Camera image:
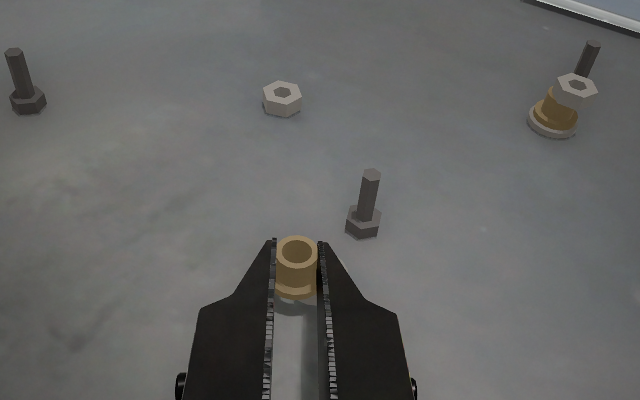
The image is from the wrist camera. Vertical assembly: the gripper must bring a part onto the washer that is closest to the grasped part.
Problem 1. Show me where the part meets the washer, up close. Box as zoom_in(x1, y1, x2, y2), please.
zoom_in(180, 200, 380, 400)
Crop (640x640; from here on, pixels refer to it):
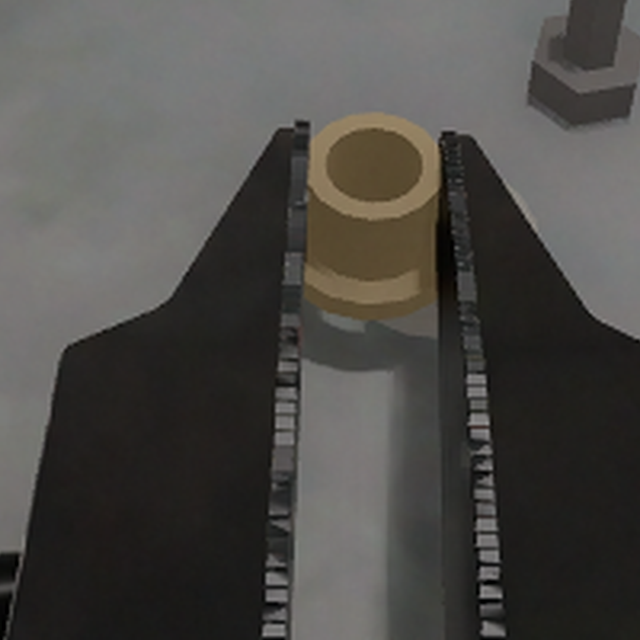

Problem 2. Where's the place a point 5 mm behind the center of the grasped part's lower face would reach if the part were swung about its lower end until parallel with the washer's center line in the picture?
(373, 201)

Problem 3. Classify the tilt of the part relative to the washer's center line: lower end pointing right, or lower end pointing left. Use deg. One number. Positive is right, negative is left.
1

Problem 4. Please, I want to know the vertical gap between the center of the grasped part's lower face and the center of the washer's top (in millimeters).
3

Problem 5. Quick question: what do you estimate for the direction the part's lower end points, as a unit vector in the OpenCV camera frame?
[-0.06, 0.71, 0.70]

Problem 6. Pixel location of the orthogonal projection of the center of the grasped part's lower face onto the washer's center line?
(439, 208)

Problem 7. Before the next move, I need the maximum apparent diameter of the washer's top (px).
207

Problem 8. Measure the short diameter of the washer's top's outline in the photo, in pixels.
164

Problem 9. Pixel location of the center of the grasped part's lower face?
(369, 244)

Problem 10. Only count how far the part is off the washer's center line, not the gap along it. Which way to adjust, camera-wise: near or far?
Far.

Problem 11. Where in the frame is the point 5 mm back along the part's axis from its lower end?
(372, 200)

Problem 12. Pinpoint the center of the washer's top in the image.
(436, 237)

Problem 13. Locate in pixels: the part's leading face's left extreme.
(275, 235)
